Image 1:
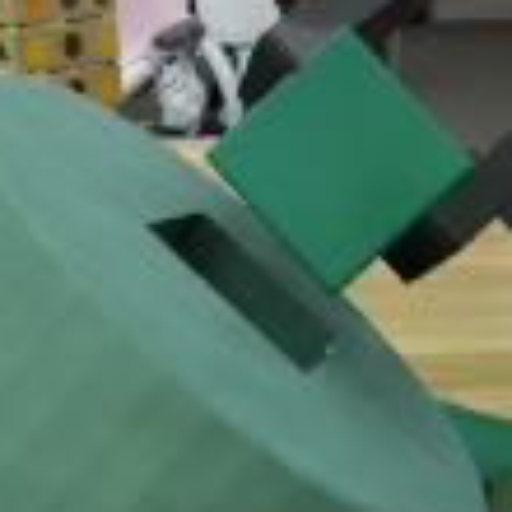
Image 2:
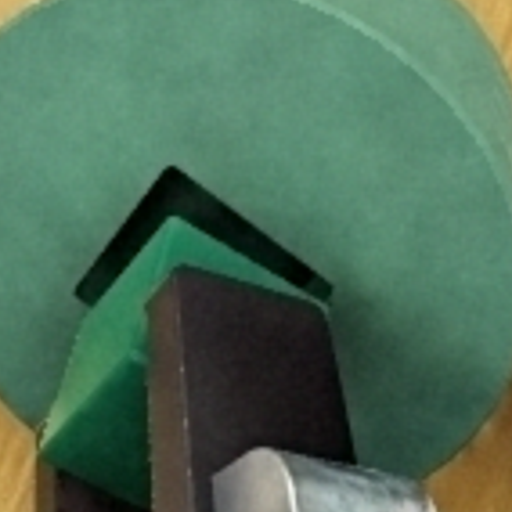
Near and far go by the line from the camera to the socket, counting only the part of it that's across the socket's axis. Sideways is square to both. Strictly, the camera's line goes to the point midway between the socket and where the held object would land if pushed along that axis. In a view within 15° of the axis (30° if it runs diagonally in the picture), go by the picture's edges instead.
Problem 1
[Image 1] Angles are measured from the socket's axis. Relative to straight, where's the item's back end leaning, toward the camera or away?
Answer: It's leaning away from the camera.
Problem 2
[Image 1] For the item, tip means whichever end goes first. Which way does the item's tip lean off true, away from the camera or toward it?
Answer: Toward
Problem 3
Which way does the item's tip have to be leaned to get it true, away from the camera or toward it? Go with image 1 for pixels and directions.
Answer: Away
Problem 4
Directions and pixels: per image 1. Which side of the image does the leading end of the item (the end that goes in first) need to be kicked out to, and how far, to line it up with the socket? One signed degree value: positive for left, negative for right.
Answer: -6°
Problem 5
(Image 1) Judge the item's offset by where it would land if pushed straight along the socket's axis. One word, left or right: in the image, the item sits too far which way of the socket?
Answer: left
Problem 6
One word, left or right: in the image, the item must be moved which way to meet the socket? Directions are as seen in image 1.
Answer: right
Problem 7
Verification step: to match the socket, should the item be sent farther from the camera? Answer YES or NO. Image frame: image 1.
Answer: NO
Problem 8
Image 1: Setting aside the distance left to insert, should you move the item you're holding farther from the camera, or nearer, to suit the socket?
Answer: Nearer
